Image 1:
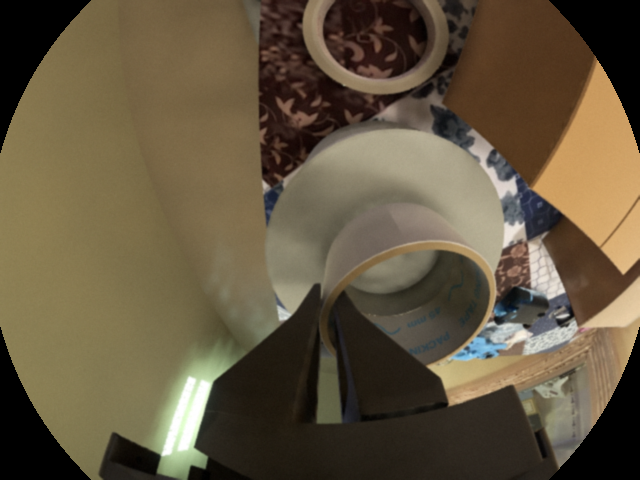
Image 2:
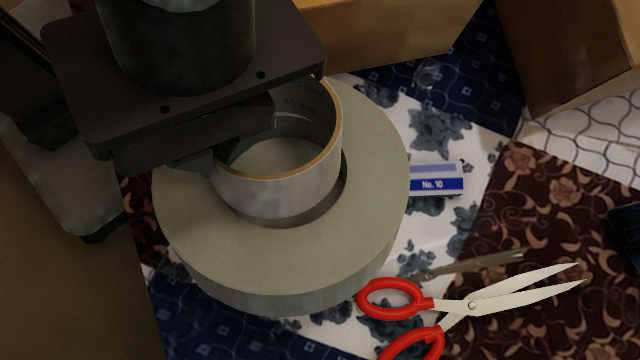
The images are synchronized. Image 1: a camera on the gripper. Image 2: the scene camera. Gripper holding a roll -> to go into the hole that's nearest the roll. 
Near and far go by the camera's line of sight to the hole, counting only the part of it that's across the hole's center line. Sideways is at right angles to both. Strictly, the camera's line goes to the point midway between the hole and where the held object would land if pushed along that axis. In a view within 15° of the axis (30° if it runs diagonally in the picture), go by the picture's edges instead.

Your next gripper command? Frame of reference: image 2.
Move the roll 3.2 mm to the right and 2.8 mm nearer to the camera. Then guide it straight in.
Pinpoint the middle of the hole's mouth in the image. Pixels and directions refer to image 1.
(395, 268)
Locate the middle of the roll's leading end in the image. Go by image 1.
(395, 270)
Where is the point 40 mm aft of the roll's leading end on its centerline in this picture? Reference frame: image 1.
(411, 318)
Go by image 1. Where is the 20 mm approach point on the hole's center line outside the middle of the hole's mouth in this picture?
(402, 288)
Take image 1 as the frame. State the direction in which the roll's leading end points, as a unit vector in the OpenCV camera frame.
[0.09, -0.43, 0.90]
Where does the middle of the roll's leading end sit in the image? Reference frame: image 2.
(275, 159)
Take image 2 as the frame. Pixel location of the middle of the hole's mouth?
(281, 168)
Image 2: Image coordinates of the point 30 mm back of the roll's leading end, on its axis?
(271, 132)
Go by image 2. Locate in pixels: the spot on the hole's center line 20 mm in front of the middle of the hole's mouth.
(279, 152)
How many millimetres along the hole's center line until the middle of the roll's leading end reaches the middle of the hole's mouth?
7.6 mm
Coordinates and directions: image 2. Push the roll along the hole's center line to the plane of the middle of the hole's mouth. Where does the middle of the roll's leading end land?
(276, 165)
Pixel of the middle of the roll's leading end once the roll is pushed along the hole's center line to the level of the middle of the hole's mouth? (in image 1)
(393, 263)
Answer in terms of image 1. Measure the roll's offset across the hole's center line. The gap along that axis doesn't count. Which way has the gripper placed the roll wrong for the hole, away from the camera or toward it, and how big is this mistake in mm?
Toward the camera, 4.2 mm.
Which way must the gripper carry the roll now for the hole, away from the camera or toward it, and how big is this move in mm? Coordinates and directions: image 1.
Away from the camera, 4.2 mm.
